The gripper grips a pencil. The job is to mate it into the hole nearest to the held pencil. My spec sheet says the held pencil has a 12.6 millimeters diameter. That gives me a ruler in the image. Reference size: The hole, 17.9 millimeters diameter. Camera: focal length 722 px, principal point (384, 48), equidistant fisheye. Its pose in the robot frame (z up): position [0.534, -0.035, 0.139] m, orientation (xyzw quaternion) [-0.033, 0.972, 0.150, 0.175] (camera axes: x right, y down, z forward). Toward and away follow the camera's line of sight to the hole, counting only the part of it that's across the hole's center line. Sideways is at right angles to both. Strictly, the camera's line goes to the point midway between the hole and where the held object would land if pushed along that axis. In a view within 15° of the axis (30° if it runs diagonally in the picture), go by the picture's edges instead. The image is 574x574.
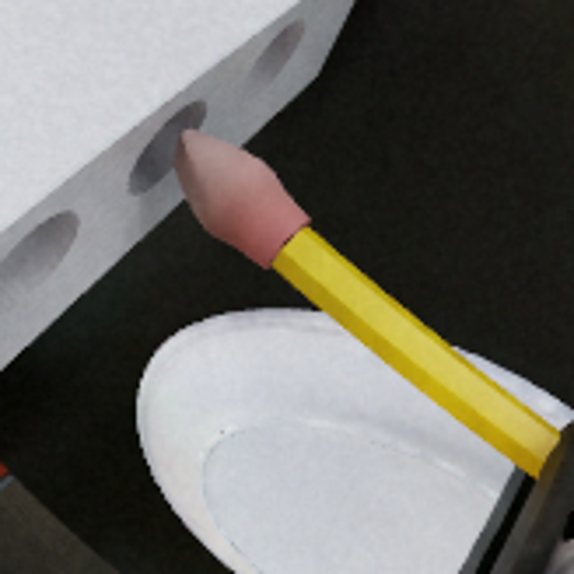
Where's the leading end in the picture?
(179, 144)
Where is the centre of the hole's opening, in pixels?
(168, 148)
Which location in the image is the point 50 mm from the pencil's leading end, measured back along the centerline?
(449, 379)
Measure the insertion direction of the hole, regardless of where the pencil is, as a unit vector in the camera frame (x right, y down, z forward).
[-0.80, -0.58, 0.13]
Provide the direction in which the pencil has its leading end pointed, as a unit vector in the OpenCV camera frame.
[-0.76, -0.61, 0.21]
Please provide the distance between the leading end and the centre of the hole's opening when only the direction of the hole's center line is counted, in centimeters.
0.14 cm
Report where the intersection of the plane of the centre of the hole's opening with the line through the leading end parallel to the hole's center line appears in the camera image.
(172, 138)
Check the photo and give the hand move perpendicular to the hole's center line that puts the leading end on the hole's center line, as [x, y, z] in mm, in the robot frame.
[1.1, 1.9, 0.0]
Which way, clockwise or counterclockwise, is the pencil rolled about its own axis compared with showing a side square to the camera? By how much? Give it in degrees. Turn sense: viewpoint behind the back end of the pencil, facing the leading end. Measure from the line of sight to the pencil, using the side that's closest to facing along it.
Clockwise, 34°
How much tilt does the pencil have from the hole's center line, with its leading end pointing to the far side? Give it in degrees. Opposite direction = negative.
3
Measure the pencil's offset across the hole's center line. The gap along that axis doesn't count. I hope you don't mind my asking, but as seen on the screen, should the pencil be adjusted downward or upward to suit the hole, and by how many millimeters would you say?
Downward, 1.6 mm
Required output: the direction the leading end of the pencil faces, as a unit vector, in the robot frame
[0.85, -0.51, -0.09]
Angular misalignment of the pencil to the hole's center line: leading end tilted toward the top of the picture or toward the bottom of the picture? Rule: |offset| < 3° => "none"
Up
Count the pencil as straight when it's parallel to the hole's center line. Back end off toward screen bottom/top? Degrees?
Toward screen bottom, 4°
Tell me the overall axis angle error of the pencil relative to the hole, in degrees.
5°
